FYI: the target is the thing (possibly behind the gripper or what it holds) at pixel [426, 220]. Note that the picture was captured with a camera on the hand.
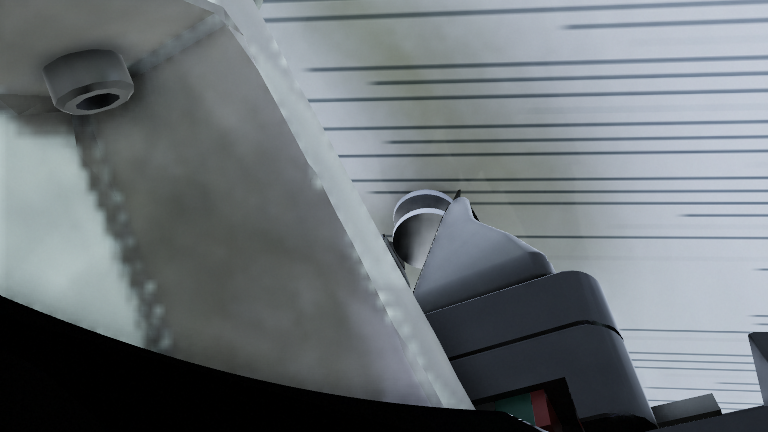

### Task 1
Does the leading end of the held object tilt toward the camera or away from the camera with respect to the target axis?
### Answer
Away
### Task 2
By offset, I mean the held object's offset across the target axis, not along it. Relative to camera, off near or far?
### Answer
Near
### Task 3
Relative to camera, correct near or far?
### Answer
Far
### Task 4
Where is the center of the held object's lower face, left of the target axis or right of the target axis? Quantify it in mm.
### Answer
Right, 0.6 mm
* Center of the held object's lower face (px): (428, 235)
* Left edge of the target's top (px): (393, 219)
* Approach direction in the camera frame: [0.08, -0.63, 0.78]
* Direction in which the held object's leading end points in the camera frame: [0.07, -0.56, 0.83]
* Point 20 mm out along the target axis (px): (425, 267)
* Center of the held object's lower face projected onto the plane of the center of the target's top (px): (428, 214)
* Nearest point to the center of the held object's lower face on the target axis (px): (425, 241)
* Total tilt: 5°
